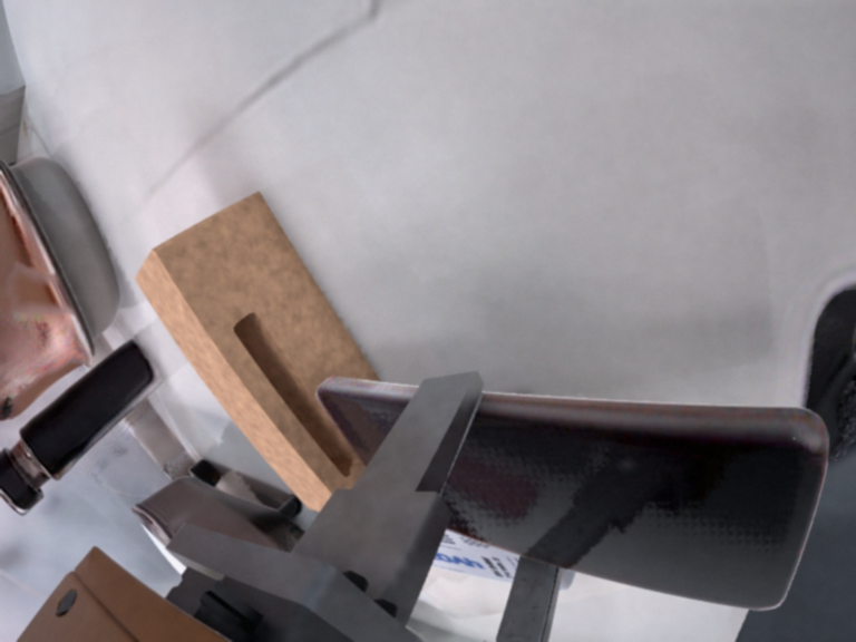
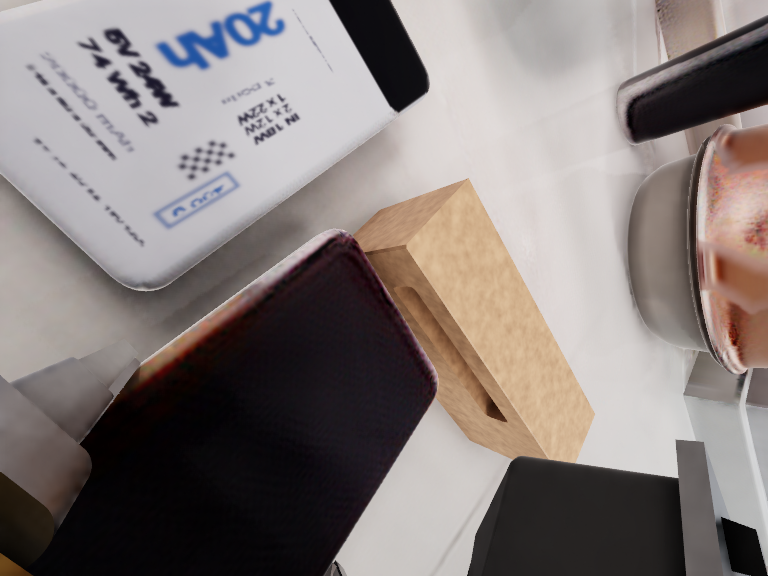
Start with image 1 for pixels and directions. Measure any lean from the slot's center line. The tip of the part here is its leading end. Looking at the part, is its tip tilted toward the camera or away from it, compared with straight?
away
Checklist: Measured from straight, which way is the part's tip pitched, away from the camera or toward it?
The tip is pitched 3° away from the camera.
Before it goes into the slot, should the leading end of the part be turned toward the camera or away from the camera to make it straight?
toward
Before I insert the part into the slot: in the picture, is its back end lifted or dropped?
Dropped
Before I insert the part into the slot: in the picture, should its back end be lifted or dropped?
Lifted
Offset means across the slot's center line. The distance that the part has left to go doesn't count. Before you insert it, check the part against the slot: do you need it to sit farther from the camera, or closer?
Closer
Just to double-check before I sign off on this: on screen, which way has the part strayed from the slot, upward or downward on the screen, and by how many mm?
Downward, 22 mm
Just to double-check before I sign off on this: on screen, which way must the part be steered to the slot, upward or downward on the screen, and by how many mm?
Upward, 22 mm
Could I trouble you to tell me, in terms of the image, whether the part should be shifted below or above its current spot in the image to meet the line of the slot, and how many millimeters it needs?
Above, 22 mm
